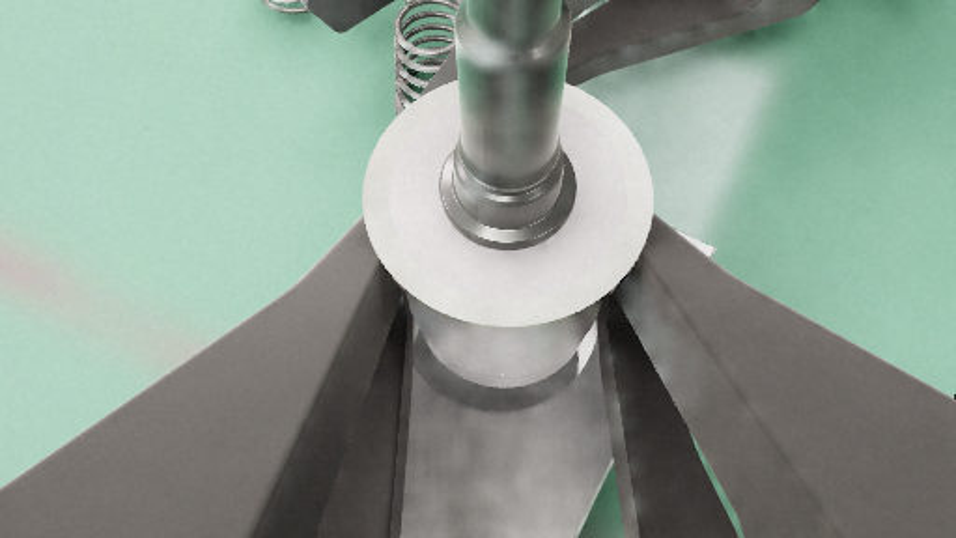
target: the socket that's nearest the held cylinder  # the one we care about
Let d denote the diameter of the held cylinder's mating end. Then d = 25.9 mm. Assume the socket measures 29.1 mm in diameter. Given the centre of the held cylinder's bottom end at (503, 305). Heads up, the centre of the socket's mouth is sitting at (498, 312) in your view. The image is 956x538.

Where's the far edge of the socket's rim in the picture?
(504, 220)

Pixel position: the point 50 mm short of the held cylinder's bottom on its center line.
(510, 88)

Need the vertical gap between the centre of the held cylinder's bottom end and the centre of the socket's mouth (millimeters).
3.1 mm

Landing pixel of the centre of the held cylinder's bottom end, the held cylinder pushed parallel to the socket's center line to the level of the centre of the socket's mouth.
(503, 311)

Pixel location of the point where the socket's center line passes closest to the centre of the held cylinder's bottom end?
(498, 305)

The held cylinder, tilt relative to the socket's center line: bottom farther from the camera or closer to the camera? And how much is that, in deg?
closer, 4°

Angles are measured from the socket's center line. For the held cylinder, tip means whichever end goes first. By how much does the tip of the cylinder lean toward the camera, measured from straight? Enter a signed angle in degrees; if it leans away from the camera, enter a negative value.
4°

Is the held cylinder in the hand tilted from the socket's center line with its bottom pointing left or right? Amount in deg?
right, 1°
